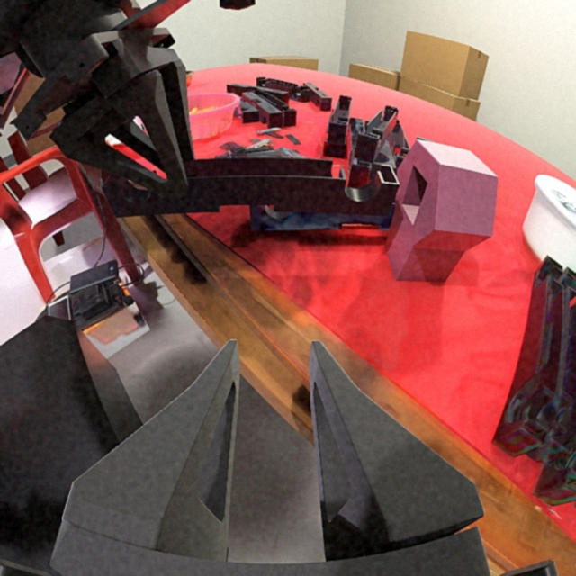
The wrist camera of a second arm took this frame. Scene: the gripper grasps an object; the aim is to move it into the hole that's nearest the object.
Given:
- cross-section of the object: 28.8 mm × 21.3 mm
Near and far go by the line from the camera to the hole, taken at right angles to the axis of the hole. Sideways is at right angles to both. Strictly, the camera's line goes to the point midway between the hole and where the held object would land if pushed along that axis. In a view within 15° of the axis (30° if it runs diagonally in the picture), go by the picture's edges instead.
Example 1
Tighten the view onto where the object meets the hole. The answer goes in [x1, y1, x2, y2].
[240, 70, 470, 300]
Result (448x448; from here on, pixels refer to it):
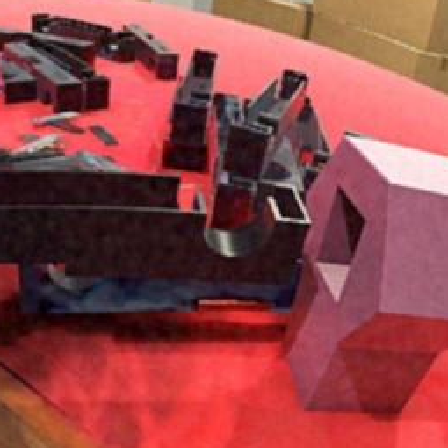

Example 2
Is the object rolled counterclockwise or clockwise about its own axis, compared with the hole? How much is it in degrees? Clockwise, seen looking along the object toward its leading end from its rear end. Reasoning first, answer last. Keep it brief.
Across its leading end, its midline runs from [280, 265] to [302, 204]
Matched to the hole, that would run from [281, 269] to [300, 200]
So it's rolled about 9° clockwise
Answer: 9° clockwise

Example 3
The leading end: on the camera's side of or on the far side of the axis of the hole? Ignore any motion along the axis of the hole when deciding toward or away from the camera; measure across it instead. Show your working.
Leading end at [291, 236], hole at [338, 243]
Gap along the axis ≈ 14.3 mm
Pushed straight in, it lands at [327, 240]
Its miss has a component of 10.9 px away from the camera
Scale that way ≈ 1.18 px/mm
Offset = 10.9 / 1.18 = 9.2 mm
Answer: far side
